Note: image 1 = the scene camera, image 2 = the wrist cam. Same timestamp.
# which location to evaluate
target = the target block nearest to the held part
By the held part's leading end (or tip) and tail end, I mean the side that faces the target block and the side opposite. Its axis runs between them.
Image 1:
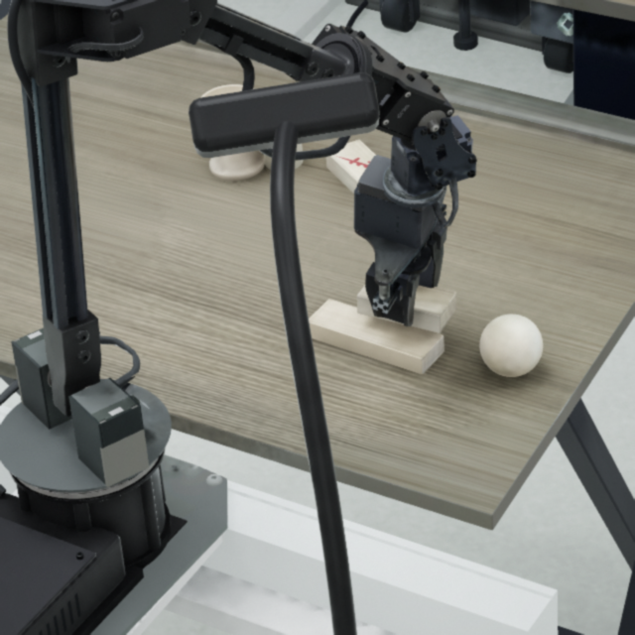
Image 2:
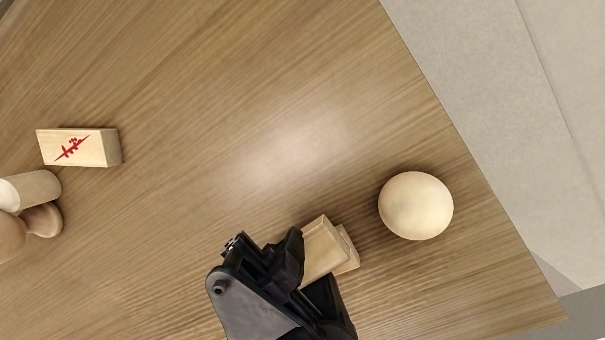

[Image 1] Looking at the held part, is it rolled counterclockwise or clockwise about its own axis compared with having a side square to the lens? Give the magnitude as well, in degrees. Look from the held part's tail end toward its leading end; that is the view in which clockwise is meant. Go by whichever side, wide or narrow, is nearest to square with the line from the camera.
clockwise, 22°

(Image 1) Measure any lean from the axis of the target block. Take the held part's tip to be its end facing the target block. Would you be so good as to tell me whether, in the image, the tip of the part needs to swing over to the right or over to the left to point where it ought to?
It needs to swing 2° over to the right.

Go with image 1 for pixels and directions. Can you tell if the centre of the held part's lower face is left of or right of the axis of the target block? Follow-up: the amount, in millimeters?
right, 22.3 mm

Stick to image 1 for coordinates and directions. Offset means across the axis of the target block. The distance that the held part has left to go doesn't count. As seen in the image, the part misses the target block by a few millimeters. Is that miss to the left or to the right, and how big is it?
To the right, 22.3 mm

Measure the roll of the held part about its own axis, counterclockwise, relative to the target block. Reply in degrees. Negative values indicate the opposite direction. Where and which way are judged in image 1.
+8

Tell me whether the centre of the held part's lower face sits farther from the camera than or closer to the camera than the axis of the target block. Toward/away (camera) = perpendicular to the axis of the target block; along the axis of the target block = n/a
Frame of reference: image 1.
farther

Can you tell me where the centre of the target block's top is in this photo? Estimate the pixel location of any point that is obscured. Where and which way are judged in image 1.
(374, 328)

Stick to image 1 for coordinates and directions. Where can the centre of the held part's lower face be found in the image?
(406, 311)

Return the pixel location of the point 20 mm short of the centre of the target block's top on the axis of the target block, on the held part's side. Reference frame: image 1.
(372, 303)

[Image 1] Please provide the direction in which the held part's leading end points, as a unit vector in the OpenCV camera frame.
[0.03, 0.80, 0.60]

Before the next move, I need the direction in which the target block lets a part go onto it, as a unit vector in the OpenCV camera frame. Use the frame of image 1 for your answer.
[0.07, 0.80, 0.59]

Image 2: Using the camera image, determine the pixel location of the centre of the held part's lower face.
(301, 253)

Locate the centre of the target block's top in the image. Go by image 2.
(296, 271)

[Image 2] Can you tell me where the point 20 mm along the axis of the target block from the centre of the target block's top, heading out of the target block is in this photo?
(290, 290)

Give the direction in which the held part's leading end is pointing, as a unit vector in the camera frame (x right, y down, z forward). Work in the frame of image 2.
[0.15, -0.21, 0.97]

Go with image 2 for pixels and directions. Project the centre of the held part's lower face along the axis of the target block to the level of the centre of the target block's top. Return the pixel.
(304, 246)

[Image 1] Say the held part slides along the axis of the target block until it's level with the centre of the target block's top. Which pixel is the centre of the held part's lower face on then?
(407, 321)
